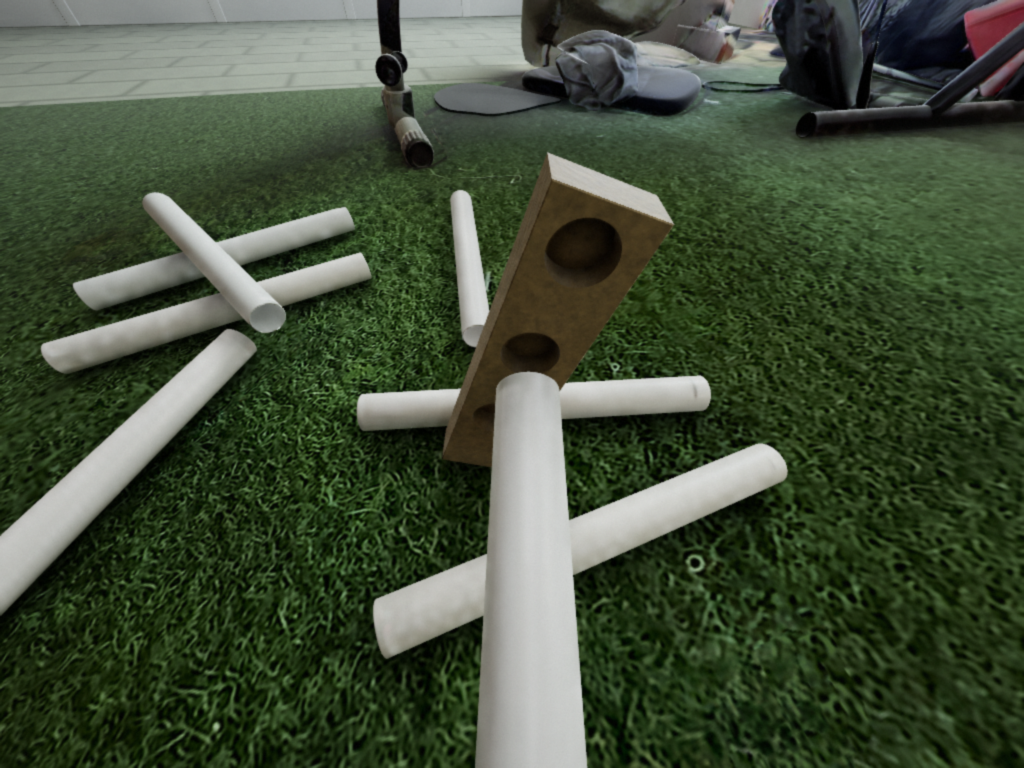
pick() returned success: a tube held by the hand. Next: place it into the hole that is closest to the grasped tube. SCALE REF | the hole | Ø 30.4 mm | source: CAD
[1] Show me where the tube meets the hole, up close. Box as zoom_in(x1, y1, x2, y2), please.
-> zoom_in(340, 270, 720, 650)
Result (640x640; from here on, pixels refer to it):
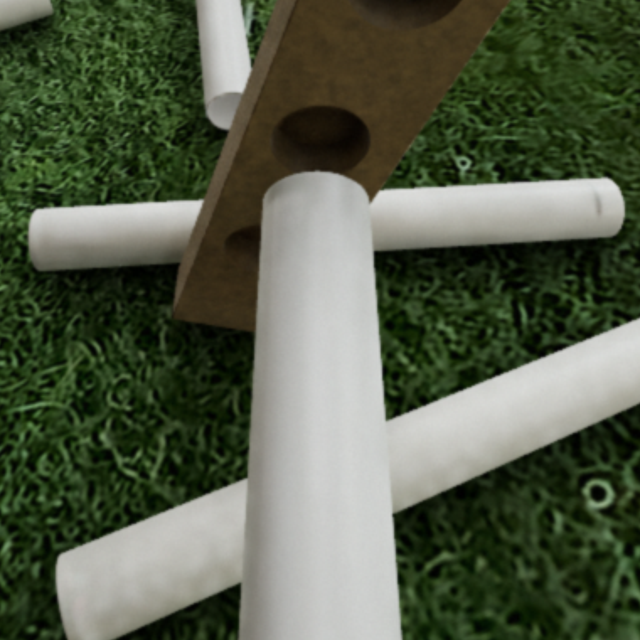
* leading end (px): (315, 204)
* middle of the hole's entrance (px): (320, 143)
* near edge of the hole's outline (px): (319, 105)
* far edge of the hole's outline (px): (321, 177)
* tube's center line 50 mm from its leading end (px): (317, 379)
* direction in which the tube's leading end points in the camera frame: [0.02, -0.79, 0.61]
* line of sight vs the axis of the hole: 45°
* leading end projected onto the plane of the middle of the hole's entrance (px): (313, 144)
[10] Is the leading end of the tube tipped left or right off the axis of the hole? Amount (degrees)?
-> right, 1°
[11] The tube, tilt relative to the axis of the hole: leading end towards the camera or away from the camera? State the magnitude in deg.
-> towards, 3°
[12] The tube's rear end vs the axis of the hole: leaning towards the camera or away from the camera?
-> away
